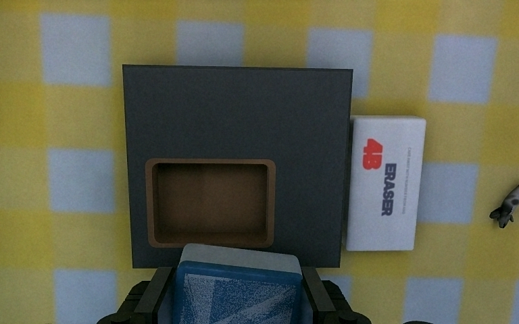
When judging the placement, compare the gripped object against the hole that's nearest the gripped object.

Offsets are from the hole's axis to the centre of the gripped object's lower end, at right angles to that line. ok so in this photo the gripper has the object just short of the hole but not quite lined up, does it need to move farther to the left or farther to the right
farther to the left

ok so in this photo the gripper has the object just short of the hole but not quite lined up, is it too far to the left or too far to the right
too far to the right

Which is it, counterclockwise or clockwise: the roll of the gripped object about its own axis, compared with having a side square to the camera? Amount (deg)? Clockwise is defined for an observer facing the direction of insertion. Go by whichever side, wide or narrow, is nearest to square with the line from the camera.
7 degrees clockwise

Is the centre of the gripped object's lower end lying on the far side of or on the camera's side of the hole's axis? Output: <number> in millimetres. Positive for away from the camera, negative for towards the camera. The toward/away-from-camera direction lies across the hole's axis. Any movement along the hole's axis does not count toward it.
28.6

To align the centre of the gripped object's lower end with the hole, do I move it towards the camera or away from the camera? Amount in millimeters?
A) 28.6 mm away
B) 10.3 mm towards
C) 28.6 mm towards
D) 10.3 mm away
C

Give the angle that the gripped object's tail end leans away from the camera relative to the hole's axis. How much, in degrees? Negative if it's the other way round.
2

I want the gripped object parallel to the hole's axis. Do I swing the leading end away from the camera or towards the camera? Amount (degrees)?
2 degrees away

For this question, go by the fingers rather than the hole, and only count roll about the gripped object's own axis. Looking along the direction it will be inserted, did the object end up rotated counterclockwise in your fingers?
No

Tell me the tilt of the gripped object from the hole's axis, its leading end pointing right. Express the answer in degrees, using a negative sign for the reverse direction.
0

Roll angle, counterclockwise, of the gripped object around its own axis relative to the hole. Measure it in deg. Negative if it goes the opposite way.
-7

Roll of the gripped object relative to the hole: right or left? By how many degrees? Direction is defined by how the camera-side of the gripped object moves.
7 degrees right

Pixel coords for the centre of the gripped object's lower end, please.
(236, 283)

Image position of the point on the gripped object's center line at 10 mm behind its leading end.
(236, 298)

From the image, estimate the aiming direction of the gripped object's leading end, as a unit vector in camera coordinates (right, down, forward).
[-0.04, -0.25, 0.97]

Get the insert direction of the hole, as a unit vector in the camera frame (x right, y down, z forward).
[-0.05, -0.22, 0.97]

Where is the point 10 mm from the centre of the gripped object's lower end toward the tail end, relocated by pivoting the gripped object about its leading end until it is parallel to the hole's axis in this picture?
(236, 297)

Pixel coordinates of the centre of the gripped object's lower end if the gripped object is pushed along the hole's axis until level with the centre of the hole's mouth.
(237, 275)
